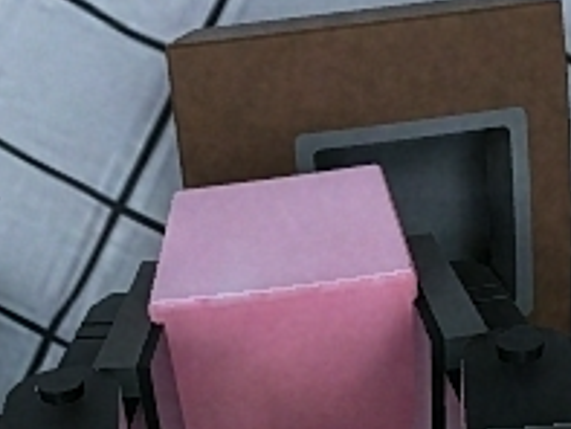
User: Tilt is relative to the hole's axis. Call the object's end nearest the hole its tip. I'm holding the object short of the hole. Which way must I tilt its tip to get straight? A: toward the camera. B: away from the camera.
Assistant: B
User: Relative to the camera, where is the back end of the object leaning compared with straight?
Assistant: Away from the camera
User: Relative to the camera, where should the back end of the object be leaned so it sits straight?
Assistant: Toward the camera
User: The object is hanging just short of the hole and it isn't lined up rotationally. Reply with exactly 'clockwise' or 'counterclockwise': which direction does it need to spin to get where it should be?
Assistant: clockwise
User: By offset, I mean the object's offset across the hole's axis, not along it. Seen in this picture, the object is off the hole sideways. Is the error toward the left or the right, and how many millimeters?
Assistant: Toward the left, 22.5 mm
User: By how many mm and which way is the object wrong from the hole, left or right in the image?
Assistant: 22.5 mm left
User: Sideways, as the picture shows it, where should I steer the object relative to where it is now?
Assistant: Further right
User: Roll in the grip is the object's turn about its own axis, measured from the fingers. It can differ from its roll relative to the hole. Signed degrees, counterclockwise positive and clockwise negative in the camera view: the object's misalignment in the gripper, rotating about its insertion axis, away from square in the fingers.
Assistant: 2°
